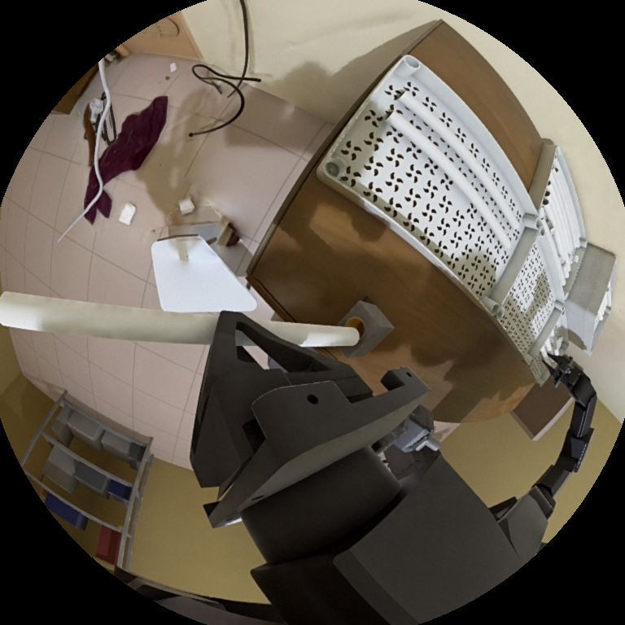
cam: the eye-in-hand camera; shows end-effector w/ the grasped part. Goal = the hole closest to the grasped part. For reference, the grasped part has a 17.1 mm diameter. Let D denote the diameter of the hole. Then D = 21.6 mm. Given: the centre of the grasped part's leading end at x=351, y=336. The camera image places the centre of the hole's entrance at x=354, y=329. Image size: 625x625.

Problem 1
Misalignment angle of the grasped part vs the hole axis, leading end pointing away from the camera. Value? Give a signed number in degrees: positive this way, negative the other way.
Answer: -6
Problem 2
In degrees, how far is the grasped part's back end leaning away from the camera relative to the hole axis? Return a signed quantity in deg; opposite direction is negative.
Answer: 6
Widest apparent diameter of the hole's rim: 22 px
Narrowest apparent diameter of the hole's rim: 19 px
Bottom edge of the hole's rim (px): x=354, y=340
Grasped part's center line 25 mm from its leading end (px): x=334, y=336
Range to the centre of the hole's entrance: 22.2 cm
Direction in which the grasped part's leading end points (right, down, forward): [0.73, 0.09, 0.68]
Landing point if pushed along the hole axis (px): x=354, y=336
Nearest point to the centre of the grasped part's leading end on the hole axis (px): x=352, y=329
